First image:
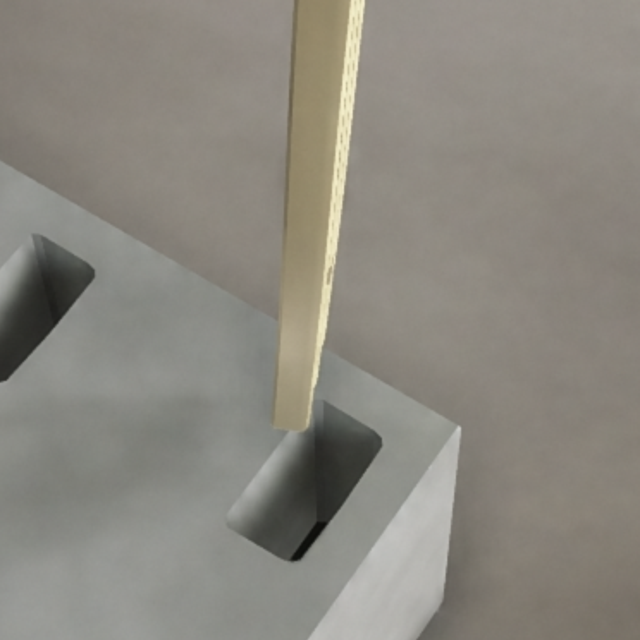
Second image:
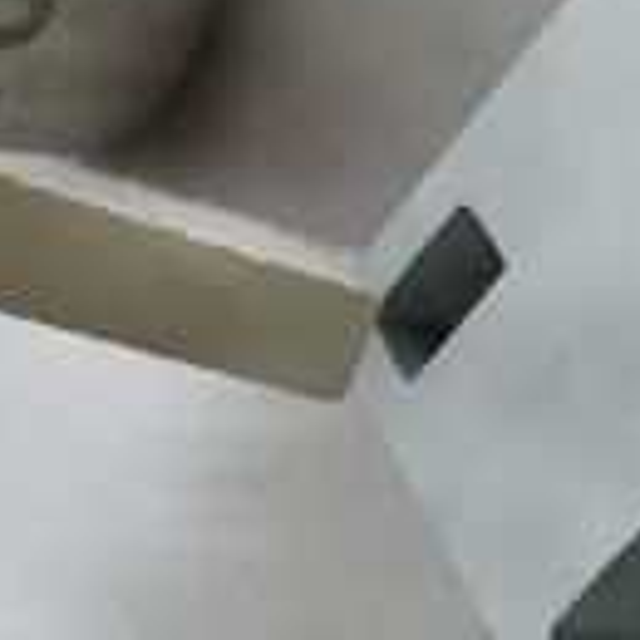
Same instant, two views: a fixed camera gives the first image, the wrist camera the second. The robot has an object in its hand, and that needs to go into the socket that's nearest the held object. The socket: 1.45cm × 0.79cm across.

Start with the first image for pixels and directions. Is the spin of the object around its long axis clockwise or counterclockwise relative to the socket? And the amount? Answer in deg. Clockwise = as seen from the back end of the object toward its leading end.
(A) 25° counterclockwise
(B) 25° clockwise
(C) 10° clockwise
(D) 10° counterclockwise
A
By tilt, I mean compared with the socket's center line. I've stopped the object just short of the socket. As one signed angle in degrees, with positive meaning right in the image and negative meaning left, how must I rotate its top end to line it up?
-3°
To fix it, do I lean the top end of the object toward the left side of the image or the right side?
Left side
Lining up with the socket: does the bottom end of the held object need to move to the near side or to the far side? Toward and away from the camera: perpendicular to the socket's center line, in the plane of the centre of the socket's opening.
near side
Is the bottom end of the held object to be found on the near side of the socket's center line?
no
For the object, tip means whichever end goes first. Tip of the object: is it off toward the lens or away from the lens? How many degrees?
Away from the lens, 5°
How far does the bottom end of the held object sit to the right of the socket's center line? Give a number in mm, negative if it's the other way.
-0.4
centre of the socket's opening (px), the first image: [306, 480]
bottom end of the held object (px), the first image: [298, 382]
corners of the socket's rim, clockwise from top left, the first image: [315, 395], [390, 439], [296, 569], [219, 522]
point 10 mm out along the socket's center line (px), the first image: [304, 428]
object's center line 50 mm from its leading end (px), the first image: [331, 71]
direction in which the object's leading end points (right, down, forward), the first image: [-0.13, 0.46, 0.88]
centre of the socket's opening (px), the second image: [436, 291]
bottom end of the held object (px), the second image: [353, 344]
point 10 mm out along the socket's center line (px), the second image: [343, 273]
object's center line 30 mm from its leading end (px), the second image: [45, 253]
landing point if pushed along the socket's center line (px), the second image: [427, 357]
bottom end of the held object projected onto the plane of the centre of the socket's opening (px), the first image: [299, 424]
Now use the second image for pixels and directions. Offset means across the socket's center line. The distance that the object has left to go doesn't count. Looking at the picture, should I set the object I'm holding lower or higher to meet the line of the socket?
higher
